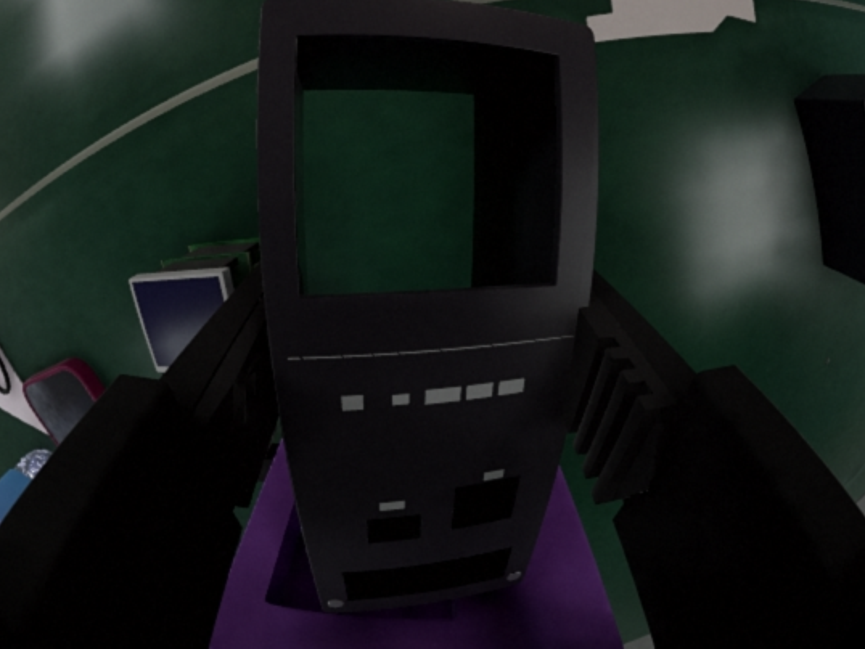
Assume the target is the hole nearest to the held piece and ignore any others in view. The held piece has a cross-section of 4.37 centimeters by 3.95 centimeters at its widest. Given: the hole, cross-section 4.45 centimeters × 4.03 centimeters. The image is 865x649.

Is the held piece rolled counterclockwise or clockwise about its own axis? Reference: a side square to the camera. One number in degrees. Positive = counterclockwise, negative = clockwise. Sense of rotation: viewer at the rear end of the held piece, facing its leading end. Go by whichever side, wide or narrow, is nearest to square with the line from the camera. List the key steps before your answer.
Across its leading end, its midline runs from [321, 535] to [489, 515]
Square to the camera, that would run from [322, 524] to [492, 525]
So it's rolled about 10° counterclockwise
=> 10
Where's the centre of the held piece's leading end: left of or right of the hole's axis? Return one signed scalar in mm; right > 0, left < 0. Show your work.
Leading end at [407, 528], hole at [368, 535]
Gap along the axis ≈ 4.1 mm
Pushed straight in, it lands at [407, 537]
Its miss has a component of 38.8 px right
Scale that way ≈ 4.24 px/mm
Offset = 38.8 / 4.24 = 9.2 mm
=> 9.2
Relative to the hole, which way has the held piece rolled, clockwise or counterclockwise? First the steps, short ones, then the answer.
Across its leading end, its midline runs from [321, 535] to [489, 515]
Matched to the hole, that would run from [322, 524] to [492, 526]
So it's rolled about 11° counterclockwise
=> counterclockwise
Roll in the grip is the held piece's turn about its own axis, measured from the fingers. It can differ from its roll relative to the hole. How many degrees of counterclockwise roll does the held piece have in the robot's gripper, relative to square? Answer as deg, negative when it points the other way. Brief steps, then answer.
Across its leading end, its midline runs from [321, 535] to [489, 515]
Square in the fingers, that would run from [322, 525] to [492, 525]
So it's rolled about 10° counterclockwise
=> 10
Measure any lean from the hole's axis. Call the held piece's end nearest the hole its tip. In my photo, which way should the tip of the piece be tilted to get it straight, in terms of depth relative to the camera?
Away from the camera
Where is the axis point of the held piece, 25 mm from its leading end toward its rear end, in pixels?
[408, 449]
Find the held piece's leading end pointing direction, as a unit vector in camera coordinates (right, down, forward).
[0.00, 0.98, 0.21]
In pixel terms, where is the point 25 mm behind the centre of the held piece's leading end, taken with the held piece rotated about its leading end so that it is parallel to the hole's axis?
[410, 456]
